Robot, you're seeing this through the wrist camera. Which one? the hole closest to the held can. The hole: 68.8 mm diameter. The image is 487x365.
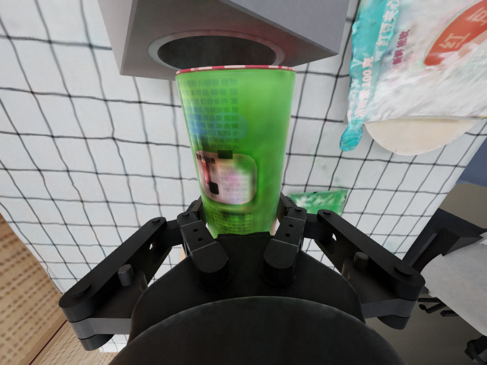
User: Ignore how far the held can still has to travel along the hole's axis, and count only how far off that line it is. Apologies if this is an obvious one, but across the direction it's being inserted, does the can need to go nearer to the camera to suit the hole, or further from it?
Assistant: further

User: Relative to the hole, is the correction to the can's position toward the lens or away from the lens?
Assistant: Away from the lens

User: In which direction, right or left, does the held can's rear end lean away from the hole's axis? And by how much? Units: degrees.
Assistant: Right, 1°

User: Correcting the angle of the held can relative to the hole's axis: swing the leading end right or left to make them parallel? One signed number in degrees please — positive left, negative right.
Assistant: -1

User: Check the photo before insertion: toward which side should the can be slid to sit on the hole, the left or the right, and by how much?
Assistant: The left, 9.5 mm

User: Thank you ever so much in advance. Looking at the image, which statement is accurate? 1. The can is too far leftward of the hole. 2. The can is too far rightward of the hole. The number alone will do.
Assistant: 2

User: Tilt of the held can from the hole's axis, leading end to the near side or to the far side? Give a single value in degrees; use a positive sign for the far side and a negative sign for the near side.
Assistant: -7

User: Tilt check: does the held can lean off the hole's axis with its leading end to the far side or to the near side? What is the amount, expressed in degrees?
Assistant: Near side, 7°

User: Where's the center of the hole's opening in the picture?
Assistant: (220, 61)

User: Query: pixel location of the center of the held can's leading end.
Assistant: (236, 72)

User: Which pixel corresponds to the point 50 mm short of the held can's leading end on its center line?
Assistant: (239, 153)

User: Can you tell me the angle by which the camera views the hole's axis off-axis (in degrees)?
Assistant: 76°

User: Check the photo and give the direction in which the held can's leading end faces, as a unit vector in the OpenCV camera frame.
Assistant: [-0.03, -0.85, -0.53]

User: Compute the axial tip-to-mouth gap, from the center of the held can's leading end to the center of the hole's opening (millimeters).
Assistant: 7.6 mm

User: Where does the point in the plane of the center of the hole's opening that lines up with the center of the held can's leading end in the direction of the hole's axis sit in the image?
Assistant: (235, 56)
